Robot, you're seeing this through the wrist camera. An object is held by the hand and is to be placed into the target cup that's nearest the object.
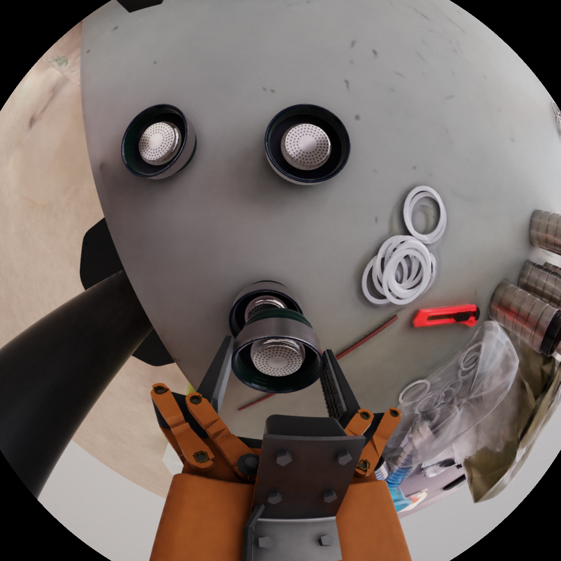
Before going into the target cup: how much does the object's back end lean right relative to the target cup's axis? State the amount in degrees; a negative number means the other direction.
-2
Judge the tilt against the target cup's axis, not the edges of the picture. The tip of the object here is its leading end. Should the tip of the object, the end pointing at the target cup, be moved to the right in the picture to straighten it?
No
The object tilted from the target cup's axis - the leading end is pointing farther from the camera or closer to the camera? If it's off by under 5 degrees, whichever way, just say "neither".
closer
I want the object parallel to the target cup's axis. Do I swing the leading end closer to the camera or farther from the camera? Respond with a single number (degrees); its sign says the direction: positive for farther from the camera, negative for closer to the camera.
11
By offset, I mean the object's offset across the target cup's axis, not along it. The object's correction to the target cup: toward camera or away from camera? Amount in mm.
Toward camera, 2.6 mm.
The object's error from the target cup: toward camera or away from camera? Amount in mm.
Away from camera, 2.6 mm.
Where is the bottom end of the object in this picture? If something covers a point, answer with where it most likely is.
(278, 335)
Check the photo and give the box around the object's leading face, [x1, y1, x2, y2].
[243, 307, 313, 357]
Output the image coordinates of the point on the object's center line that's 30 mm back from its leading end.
(277, 362)
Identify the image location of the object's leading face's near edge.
(278, 307)
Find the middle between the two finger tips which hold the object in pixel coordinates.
(277, 348)
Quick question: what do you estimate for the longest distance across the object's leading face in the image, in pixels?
70 px
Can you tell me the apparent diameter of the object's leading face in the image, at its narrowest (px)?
50 px
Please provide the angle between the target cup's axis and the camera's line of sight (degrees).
30 degrees
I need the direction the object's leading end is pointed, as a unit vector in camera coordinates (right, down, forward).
[0.01, -0.49, 0.87]
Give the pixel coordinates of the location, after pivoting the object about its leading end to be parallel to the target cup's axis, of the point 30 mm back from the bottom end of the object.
(279, 357)
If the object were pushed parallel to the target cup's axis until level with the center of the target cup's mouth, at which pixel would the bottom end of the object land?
(278, 327)
